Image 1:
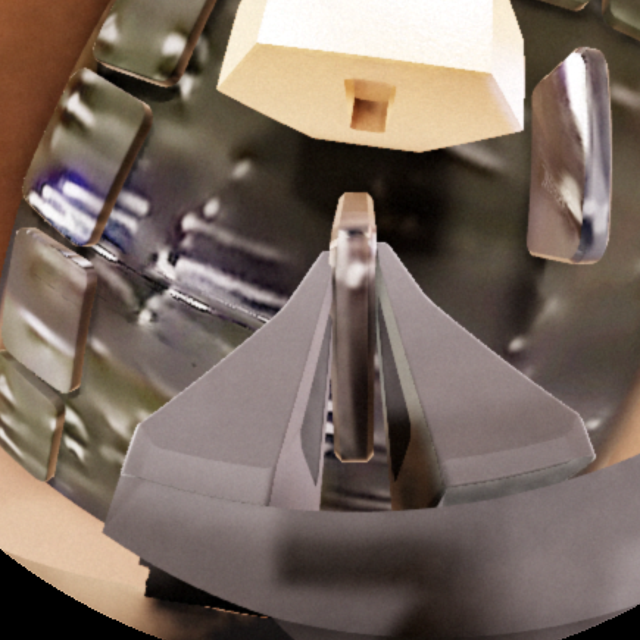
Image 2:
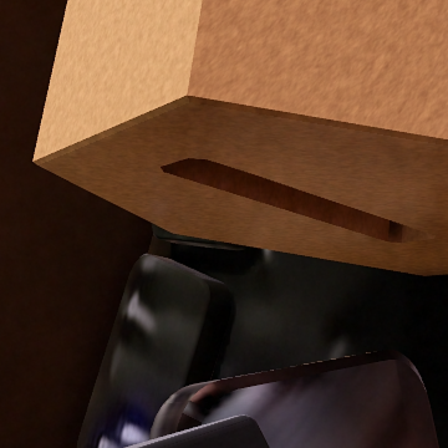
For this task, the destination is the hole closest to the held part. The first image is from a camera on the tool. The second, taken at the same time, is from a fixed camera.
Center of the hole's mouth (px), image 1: (368, 112)
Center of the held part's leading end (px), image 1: (355, 205)
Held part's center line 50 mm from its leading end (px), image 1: (355, 340)
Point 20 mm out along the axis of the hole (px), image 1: (360, 172)
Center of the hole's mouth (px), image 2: (311, 206)
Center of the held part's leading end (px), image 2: (295, 365)
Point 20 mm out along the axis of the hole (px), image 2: (300, 308)
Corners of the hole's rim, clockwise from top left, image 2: (153, 168), (197, 154), (442, 237), (393, 243)
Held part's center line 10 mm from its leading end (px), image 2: (304, 420)
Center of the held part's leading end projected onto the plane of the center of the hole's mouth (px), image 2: (312, 207)
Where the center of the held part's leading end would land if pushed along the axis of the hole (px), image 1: (368, 112)

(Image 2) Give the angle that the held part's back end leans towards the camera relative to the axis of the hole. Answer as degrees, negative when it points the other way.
-3

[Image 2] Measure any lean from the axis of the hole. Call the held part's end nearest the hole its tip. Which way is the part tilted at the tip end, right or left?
Left

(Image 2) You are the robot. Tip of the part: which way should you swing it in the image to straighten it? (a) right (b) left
a

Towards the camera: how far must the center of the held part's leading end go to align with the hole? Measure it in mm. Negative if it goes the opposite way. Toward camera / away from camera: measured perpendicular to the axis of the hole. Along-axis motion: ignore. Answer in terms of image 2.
0

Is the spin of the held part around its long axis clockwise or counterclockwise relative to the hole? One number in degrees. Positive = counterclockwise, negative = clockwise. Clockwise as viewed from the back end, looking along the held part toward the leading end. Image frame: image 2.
-1

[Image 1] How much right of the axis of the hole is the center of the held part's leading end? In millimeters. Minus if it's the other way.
0

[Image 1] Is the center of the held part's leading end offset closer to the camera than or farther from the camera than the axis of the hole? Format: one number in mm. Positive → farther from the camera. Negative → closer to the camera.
0
